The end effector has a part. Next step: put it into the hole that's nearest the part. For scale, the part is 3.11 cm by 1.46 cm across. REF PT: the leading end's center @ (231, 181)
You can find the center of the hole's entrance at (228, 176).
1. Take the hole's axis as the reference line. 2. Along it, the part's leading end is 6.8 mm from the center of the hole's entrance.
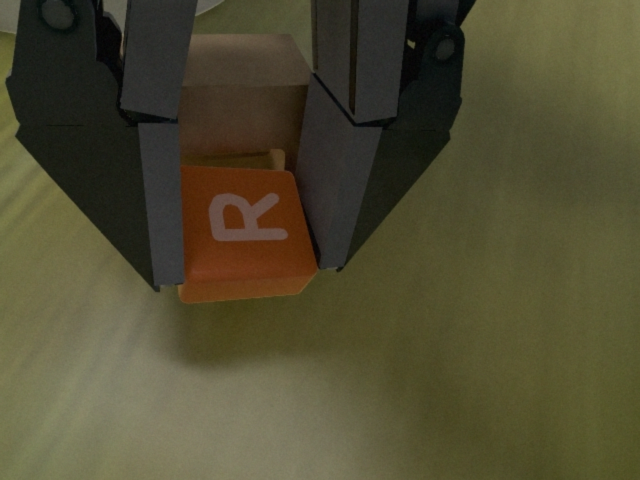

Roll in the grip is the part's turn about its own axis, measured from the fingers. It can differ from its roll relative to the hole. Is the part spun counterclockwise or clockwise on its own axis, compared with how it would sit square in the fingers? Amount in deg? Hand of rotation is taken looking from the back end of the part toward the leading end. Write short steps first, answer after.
Across its leading end, its midline runs from (170, 179) to (285, 184)
Square in the fingers, that would run from (170, 184) to (287, 179)
So it's rolled about 7° clockwise
=> 7° clockwise

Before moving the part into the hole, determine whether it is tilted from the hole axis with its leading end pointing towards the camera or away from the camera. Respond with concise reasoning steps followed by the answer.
Leading end at (231, 181)
30 mm back along its center line: (250, 285)
If it were straight, that would be at (251, 267)
The difference has a component of 20.3 px away from the camera
At about 2.7 px/mm, that's 20.3 / 2.7 = 7.5 mm
Its back end leans asin(7.5 / 30) = 14° that way, so its leading end points towards the camera
=> Towards

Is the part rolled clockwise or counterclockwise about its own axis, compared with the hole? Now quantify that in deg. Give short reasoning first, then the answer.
Across its leading end, its midline runs from (170, 179) to (285, 184)
Matched to the hole, that would run from (170, 187) to (287, 176)
So it's rolled about 13° clockwise
=> 13° clockwise

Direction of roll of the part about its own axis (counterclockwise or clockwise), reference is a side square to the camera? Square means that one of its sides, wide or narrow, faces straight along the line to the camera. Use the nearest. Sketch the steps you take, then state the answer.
Across its leading end, its midline runs from (170, 179) to (285, 184)
Square to the camera, that would run from (171, 191) to (288, 173)
So it's rolled about 19° clockwise
=> Clockwise

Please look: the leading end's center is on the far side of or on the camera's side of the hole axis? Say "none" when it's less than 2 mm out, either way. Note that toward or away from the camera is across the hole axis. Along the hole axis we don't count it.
Camera's side
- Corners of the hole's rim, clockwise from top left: (163, 157), (285, 147), (282, 191), (171, 203)
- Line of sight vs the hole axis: 39°
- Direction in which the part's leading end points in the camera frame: [-0.24, -0.87, 0.44]
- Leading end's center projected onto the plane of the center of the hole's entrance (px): (227, 166)
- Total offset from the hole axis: 3.3 mm
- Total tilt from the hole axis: 15°
